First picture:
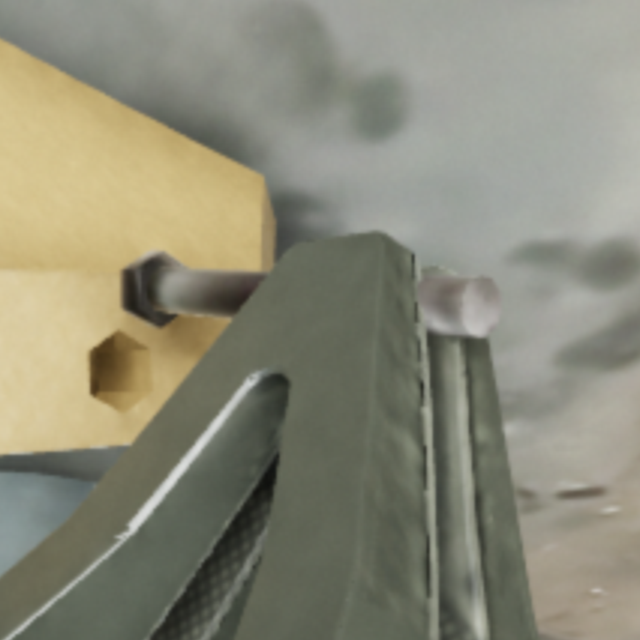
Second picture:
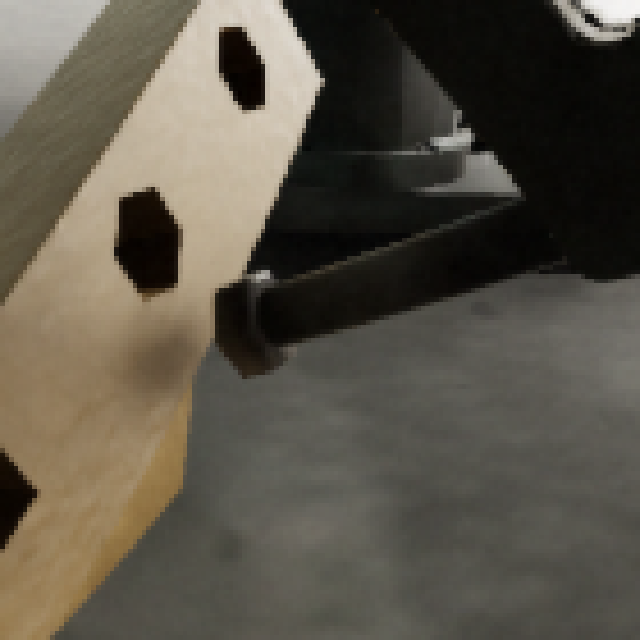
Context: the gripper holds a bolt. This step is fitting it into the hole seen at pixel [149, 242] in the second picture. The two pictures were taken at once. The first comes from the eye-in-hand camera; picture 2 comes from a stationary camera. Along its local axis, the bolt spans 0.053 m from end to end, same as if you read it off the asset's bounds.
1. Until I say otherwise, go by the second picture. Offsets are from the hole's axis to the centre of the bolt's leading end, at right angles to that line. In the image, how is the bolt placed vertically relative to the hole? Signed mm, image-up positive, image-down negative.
-9 mm
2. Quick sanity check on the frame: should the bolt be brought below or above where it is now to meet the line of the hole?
Above
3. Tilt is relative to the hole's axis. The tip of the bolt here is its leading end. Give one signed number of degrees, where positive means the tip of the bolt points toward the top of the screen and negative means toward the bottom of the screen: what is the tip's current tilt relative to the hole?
-8.3
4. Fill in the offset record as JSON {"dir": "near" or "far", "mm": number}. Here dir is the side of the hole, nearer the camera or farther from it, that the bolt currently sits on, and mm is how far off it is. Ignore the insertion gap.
{"dir": "far", "mm": 5}
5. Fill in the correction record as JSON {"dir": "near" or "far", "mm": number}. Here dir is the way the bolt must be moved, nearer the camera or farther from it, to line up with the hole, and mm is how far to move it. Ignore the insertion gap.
{"dir": "near", "mm": 5}
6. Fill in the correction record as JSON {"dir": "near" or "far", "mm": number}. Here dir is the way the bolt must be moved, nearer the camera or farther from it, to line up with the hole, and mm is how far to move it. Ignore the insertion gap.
{"dir": "near", "mm": 5}
